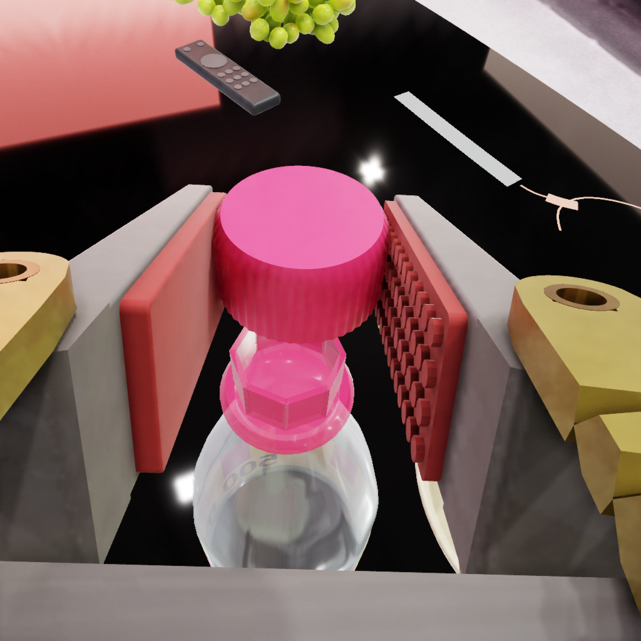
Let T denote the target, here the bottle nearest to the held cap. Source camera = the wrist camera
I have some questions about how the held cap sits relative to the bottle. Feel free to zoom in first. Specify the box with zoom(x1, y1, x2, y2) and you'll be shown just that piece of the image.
zoom(130, 180, 460, 510)
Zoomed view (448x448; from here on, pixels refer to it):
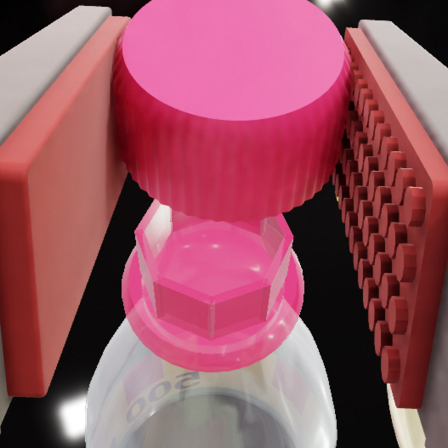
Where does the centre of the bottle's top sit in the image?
(214, 233)
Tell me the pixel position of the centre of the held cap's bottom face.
(230, 136)
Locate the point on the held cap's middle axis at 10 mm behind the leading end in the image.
(232, 81)
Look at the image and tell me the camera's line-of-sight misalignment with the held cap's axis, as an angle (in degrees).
45.0
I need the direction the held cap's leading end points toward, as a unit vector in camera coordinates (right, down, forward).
[-0.06, 0.66, 0.75]
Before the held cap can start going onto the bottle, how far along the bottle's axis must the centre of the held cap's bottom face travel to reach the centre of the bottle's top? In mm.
21.0 mm
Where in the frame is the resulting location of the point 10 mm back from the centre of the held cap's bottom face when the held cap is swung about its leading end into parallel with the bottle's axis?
(232, 86)
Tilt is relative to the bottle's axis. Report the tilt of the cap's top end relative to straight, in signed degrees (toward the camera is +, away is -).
-5.0°
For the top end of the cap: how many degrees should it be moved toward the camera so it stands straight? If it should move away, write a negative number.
+5.0°
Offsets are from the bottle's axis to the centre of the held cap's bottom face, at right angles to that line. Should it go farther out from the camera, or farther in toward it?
Farther in toward the camera, 2.5 mm.
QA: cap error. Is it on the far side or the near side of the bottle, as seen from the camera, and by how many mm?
Far side, 2.5 mm
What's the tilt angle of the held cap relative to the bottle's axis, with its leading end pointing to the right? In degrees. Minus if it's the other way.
0.0
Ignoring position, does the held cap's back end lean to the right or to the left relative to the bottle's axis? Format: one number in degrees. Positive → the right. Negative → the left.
0.0
